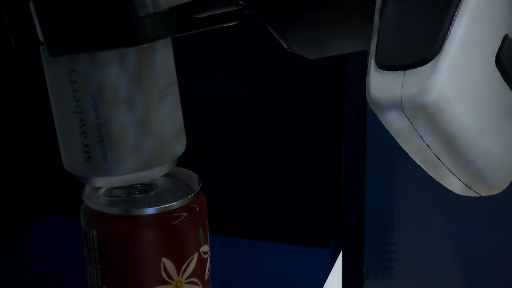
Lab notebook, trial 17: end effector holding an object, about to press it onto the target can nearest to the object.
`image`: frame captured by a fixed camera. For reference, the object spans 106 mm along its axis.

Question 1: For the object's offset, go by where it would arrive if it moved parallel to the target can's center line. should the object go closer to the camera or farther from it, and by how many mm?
closer to the camera, 15.0 mm

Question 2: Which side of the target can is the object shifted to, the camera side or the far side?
The far side, 15.0 mm.

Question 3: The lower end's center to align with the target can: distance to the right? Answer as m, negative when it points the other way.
0.0059

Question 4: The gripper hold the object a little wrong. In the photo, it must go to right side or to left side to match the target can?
Right side

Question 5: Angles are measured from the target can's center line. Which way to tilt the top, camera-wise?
Toward the camera.

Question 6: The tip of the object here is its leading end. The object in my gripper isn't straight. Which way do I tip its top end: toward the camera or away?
Toward the camera.

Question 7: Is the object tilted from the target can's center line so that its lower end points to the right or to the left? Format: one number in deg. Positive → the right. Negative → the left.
5

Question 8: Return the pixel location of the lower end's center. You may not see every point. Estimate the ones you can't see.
[128, 169]

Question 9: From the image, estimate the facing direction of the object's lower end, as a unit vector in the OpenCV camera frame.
[0.12, 0.94, 0.31]

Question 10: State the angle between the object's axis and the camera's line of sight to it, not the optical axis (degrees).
72

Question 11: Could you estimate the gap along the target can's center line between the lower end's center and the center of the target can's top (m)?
0.0025
